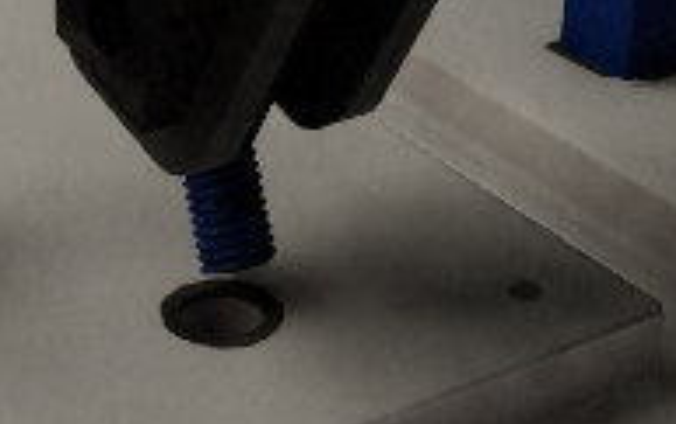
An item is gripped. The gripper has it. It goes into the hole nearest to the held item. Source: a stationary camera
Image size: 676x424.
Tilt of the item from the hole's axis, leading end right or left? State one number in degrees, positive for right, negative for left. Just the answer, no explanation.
12

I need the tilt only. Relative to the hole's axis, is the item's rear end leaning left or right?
Left

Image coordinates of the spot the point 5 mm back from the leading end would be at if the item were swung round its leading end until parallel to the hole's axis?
(239, 221)

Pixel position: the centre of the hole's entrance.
(221, 312)

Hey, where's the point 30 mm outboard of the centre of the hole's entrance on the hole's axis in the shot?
(225, 45)

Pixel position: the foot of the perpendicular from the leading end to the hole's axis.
(222, 283)

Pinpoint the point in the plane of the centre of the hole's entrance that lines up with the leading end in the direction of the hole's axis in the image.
(238, 292)

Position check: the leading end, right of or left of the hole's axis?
Right

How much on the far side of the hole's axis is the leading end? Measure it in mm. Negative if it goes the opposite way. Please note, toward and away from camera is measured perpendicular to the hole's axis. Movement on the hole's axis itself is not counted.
3.9

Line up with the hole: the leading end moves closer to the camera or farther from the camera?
Closer

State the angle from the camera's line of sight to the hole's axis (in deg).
57

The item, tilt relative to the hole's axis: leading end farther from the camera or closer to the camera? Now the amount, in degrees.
19° closer

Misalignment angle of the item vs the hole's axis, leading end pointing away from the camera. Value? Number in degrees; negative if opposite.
-19

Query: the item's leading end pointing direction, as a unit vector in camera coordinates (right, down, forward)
[0.20, 0.96, 0.17]

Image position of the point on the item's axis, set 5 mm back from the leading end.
(229, 216)

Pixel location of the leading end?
(238, 263)

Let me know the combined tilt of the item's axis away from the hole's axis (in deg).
23
